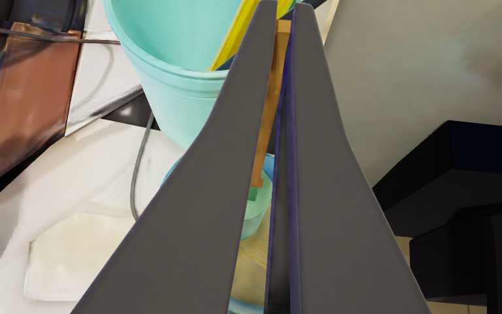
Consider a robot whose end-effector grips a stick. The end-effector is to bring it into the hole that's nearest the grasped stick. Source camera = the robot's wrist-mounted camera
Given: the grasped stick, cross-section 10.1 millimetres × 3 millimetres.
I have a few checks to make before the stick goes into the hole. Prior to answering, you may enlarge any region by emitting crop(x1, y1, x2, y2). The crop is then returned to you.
crop(200, 130, 310, 240)
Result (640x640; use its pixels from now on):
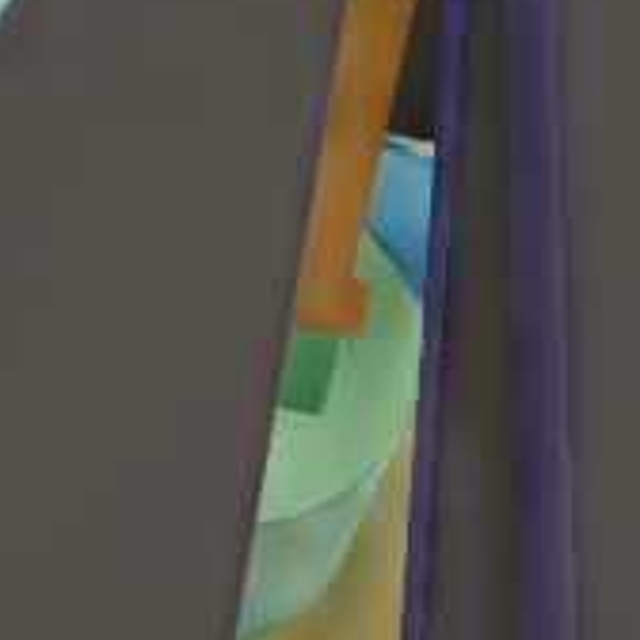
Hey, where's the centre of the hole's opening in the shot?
(241, 349)
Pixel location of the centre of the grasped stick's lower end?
(300, 311)
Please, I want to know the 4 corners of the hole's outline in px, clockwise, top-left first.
(159, 279), (346, 322), (325, 418), (135, 374)
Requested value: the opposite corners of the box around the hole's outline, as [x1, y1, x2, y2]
[135, 279, 346, 418]
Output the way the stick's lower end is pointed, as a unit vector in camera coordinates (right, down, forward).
[-0.05, 0.34, 0.94]
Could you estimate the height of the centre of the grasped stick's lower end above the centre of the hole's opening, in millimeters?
6.2
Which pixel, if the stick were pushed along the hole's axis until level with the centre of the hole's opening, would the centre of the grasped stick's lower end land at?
(294, 333)
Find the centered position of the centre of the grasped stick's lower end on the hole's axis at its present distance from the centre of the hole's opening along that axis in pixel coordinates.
(246, 327)
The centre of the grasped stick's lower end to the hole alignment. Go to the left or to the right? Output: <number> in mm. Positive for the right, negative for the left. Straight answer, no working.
-3.7
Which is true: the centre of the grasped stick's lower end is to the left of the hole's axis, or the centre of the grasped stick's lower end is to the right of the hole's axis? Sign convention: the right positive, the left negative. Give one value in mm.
3.7
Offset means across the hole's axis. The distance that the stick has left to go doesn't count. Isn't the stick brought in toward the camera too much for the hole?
No
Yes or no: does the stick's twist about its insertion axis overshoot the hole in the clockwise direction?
No
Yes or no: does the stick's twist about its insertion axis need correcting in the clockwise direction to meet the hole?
Yes
